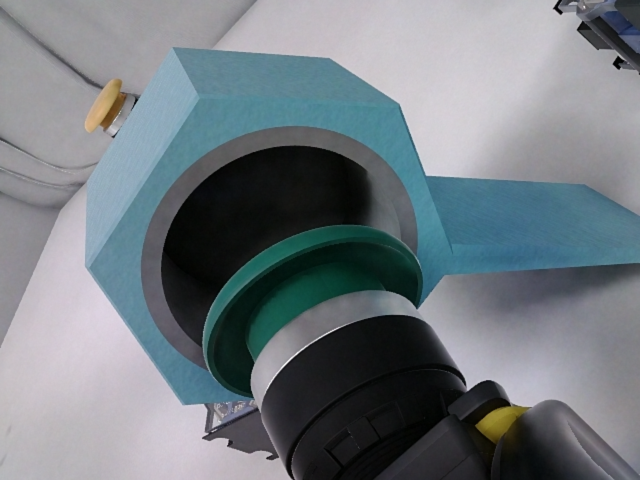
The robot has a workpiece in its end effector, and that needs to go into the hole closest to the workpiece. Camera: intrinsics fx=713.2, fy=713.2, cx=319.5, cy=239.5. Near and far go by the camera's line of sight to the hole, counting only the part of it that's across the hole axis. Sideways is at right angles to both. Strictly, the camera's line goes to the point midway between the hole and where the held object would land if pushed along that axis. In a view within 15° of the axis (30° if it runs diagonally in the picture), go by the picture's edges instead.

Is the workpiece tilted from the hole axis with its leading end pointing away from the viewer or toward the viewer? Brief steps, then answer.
Leading end at (305, 299)
30 mm back along its center line: (385, 450)
If it were straight, that would be at (363, 409)
The difference has a component of 56.1 px away from the viewer
At about 5.43 px/mm, that's 56.1 / 5.43 = 10.3 mm
Its rear end leans asin(10.3 / 30) = 20° that way, so its leading end points toward the viewer
Answer: toward

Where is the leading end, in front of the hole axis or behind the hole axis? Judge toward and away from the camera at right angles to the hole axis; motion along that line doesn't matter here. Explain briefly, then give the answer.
Leading end at (305, 299), hole at (286, 263)
Gap along the axis ≈ 9.1 mm
Pushed straight in, it lands at (292, 274)
Its miss has a component of 12.2 px away from the viewer
Scale that way ≈ 4.85 px/mm
Offset = 12.2 / 4.85 = 2.5 mm
Answer: behind

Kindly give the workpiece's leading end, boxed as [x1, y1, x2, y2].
[204, 219, 398, 367]

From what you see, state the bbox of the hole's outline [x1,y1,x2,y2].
[161, 145, 400, 366]

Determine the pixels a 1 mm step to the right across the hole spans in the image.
5.6

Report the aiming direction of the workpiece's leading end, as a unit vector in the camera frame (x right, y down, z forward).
[-0.39, -0.65, 0.65]

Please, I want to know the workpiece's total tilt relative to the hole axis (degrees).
20
